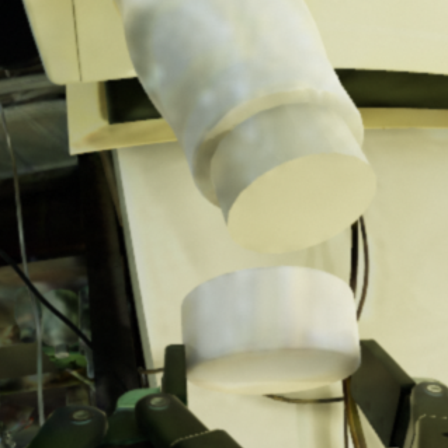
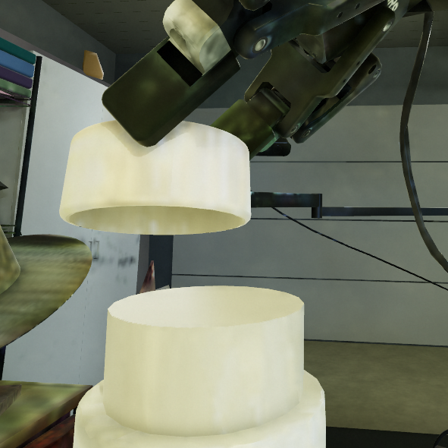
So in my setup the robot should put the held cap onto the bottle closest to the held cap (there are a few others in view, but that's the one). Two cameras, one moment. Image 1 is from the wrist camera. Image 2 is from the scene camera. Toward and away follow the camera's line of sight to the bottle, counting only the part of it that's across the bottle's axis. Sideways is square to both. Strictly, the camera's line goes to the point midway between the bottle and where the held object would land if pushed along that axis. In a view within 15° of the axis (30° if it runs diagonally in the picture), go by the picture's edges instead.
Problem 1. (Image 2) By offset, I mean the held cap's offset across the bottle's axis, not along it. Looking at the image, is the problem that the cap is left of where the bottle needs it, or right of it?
It's left of it.

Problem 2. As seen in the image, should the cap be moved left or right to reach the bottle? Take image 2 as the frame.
Right

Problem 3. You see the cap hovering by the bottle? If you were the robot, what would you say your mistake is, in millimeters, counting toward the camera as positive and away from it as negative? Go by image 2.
-24 mm

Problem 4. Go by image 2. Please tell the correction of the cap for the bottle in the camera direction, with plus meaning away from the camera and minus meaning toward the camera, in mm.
-24 mm

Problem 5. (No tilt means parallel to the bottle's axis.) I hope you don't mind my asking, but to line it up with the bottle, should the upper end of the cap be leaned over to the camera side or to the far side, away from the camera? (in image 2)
Camera side

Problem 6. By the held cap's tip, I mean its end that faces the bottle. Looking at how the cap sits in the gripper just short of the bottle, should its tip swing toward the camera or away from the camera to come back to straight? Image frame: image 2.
Its tip should swing 12° away from the camera.

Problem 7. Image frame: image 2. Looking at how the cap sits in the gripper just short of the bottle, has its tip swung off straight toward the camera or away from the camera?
Its tip has swung 12° toward the camera.
